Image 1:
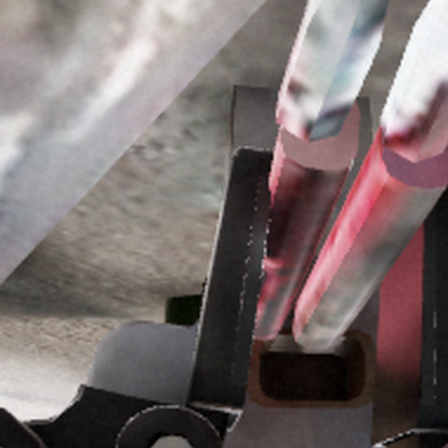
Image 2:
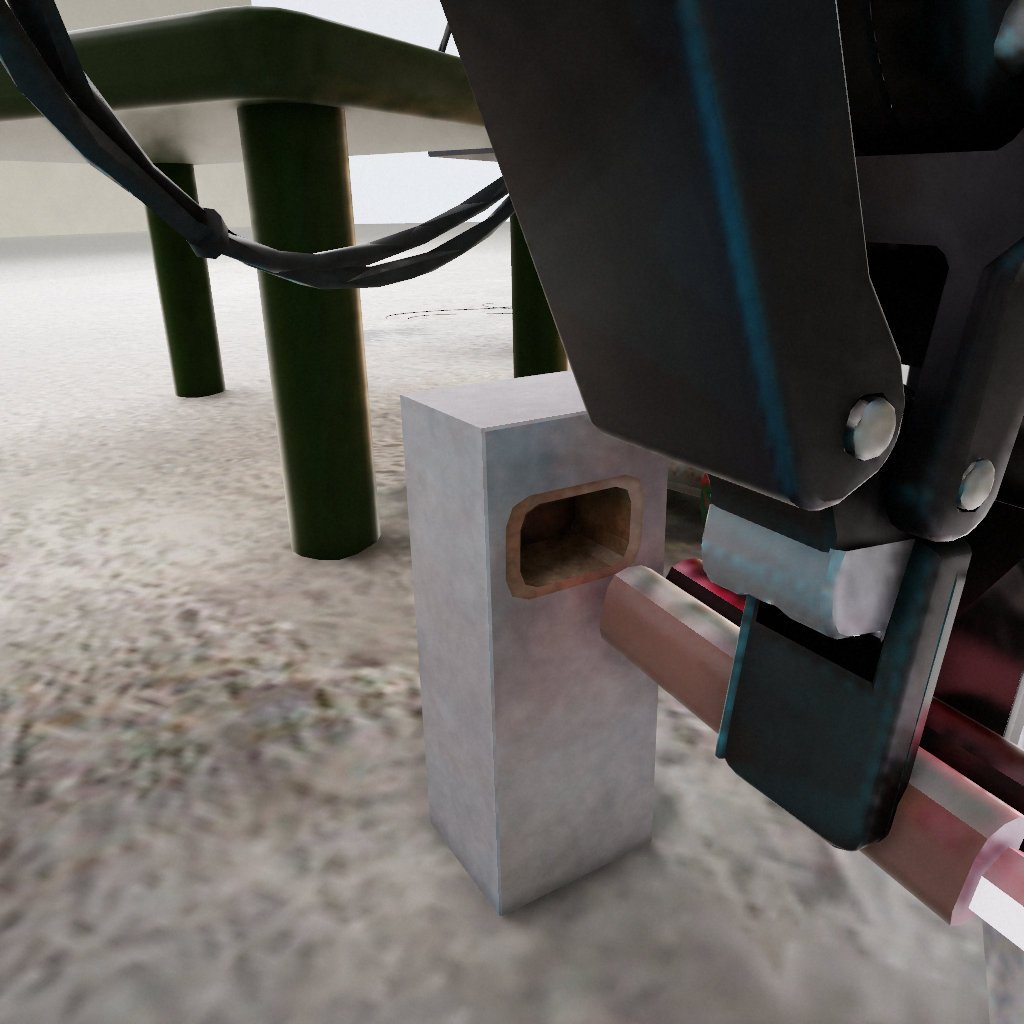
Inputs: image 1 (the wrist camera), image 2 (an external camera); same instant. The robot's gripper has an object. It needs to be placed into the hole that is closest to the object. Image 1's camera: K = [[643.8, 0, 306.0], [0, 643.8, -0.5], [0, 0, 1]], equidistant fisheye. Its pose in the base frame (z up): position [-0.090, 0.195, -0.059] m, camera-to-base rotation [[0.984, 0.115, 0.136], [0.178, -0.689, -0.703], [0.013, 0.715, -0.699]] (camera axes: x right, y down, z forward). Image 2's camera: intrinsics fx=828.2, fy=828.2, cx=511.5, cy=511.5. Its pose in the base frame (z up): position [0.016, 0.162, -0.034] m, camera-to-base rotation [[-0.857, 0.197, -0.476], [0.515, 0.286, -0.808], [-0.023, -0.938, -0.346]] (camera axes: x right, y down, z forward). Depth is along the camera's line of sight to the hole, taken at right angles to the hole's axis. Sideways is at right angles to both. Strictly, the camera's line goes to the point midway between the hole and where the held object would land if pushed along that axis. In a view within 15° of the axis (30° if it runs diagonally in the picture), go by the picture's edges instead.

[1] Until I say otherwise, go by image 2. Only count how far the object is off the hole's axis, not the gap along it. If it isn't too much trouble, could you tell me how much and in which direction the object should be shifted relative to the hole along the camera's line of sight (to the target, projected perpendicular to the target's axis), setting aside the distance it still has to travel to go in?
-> 10.9 mm toward the camera
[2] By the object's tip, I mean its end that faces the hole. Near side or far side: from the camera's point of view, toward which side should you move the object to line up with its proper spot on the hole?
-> Near side
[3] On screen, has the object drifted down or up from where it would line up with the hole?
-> Down
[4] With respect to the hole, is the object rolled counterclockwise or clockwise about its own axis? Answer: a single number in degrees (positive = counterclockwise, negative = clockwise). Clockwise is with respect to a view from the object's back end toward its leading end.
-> -6.9
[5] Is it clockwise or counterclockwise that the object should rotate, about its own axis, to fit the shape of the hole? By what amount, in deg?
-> 6.9° counterclockwise
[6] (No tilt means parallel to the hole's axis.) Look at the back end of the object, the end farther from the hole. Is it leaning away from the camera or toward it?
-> Away
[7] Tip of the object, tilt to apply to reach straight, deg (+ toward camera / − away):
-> -2.4°
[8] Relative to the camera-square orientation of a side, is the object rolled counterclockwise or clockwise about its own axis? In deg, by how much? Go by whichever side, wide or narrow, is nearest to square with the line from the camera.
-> 33.5° counterclockwise
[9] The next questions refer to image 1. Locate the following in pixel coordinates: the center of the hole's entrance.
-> (313, 368)
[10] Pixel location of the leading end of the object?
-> (289, 315)
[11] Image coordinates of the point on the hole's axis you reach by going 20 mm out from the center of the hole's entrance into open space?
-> (332, 348)
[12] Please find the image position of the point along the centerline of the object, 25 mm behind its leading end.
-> (313, 264)
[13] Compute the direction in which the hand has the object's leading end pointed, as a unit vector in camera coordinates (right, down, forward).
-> [-0.19, 0.75, 0.64]
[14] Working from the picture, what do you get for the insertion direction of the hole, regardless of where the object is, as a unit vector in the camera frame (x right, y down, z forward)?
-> [-0.18, 0.69, 0.70]
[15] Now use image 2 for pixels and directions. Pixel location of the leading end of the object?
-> (653, 598)
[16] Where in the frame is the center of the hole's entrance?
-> (577, 536)
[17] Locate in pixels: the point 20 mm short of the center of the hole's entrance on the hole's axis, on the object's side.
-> (652, 576)
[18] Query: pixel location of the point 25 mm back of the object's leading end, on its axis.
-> (762, 675)
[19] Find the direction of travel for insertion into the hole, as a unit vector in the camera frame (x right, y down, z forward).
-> [-0.51, -0.29, 0.81]
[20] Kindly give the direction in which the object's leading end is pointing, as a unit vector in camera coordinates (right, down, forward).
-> [-0.51, -0.37, 0.78]
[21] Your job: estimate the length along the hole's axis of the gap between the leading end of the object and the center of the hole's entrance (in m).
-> 0.0124
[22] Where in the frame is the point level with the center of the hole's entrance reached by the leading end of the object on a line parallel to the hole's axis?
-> (609, 573)
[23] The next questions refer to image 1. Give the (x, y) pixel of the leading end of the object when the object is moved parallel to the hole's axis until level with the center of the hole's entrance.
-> (280, 329)
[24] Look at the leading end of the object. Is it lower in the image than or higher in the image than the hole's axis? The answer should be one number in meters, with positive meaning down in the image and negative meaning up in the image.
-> -0.0087
